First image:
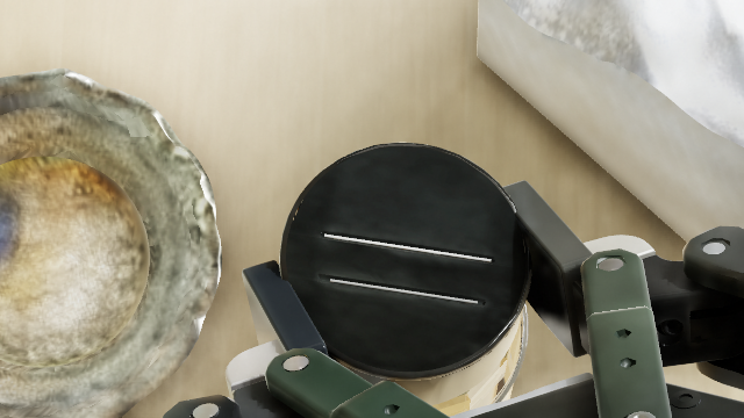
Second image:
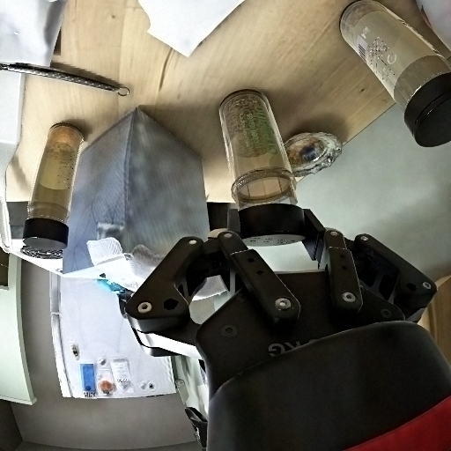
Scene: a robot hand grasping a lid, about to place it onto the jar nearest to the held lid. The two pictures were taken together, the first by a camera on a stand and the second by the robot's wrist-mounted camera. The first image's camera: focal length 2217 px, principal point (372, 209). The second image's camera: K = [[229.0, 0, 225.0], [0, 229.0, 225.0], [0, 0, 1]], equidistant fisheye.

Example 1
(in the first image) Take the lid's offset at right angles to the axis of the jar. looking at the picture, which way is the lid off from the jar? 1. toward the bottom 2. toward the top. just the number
2
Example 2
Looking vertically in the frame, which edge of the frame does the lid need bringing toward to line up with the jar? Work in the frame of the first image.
The bottom edge
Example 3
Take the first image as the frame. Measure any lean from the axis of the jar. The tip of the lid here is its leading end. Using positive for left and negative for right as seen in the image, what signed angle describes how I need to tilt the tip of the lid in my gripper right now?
-4°
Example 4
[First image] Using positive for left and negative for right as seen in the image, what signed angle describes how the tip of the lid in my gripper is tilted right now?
4°
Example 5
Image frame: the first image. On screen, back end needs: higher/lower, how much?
Lower, 6°
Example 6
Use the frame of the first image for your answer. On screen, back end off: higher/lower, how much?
Higher, 6°
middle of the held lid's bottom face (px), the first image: (400, 291)
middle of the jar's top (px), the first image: (411, 310)
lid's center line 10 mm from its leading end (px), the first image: (403, 274)
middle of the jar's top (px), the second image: (268, 208)
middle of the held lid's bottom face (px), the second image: (269, 214)
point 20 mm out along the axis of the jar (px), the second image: (273, 235)
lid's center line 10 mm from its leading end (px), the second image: (270, 227)
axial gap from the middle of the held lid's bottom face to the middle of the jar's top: 3.4 mm
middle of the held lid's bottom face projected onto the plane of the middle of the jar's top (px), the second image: (268, 210)
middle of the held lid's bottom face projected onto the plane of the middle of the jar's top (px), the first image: (400, 295)
